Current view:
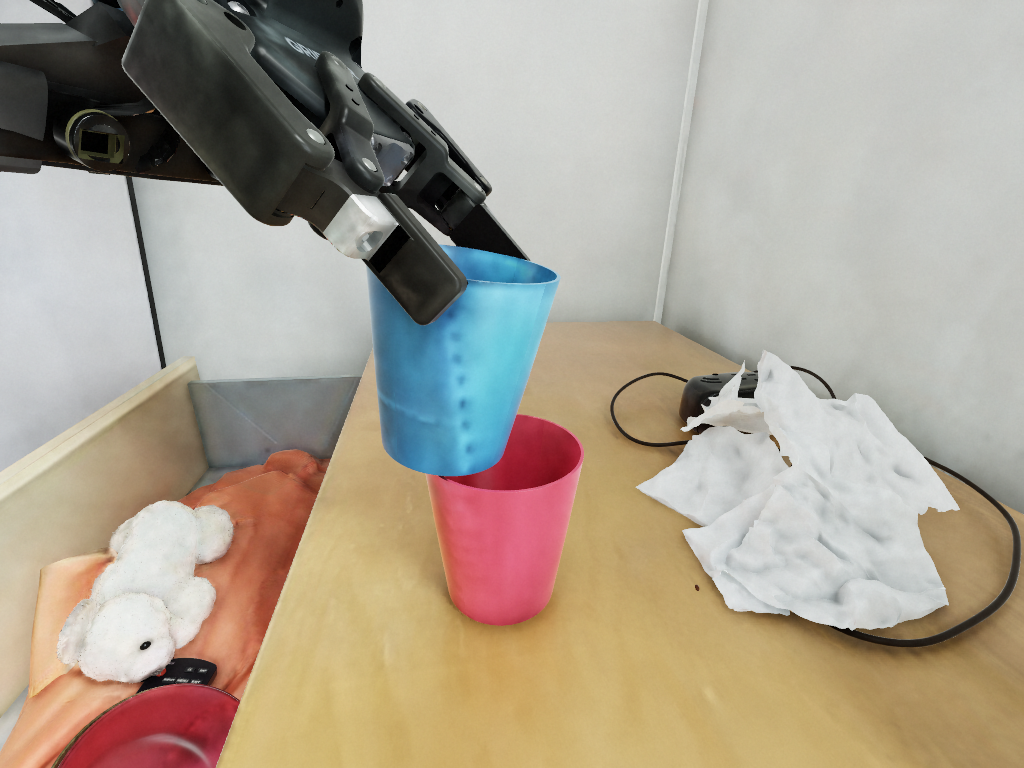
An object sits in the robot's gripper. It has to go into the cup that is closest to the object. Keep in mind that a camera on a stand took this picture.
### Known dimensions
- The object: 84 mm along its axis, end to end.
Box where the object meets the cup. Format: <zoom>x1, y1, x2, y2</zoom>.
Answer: <zoom>190, 140, 740, 690</zoom>
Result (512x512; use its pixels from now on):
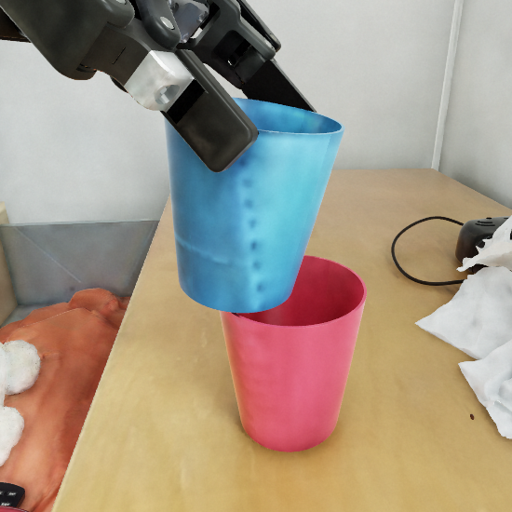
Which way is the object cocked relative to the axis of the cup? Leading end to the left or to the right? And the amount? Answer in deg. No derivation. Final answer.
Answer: 8° left
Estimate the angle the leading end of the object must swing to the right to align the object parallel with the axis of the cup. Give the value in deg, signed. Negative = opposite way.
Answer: 8
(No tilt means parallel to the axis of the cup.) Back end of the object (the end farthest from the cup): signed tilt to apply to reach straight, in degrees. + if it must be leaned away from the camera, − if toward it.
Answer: 2°
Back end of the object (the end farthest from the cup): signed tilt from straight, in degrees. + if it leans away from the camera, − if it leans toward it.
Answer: -2°
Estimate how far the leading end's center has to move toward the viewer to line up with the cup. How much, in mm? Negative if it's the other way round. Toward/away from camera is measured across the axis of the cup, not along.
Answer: -2
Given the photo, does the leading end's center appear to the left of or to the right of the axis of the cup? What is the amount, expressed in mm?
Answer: 28 mm left
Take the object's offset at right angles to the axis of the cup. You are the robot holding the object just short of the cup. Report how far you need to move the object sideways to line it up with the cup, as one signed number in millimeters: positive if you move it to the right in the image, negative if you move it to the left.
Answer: +28 mm
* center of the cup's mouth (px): (291, 285)
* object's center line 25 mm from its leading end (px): (242, 235)
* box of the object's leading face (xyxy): [178, 254, 292, 313]
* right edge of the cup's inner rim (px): (362, 283)
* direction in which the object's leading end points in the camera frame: [-0.16, 0.91, 0.38]
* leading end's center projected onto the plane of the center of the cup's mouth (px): (237, 288)
